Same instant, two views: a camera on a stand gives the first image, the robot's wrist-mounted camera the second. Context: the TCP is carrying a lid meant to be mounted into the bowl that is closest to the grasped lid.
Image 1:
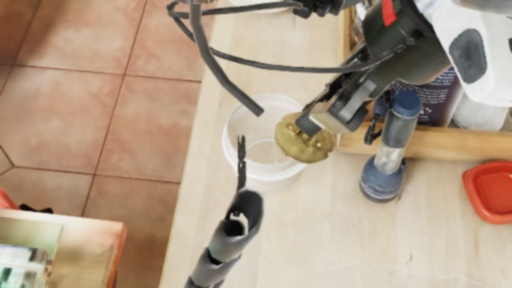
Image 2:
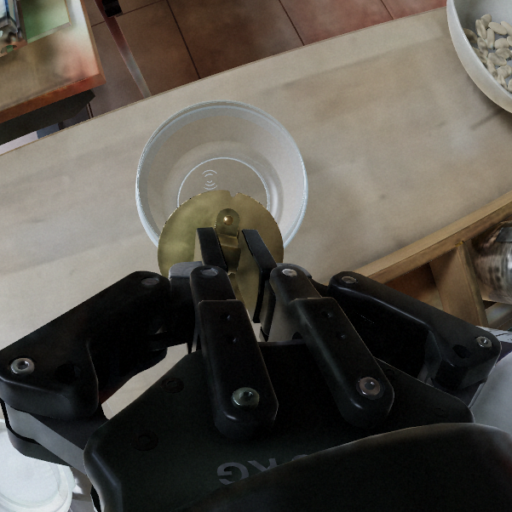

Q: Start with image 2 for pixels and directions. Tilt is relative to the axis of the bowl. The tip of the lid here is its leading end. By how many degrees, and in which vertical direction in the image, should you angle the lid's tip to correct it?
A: 9° down

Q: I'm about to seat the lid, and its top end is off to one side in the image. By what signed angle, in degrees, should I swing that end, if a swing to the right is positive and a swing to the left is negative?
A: -5°

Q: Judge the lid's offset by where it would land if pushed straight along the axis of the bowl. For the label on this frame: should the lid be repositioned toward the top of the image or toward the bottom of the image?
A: Top
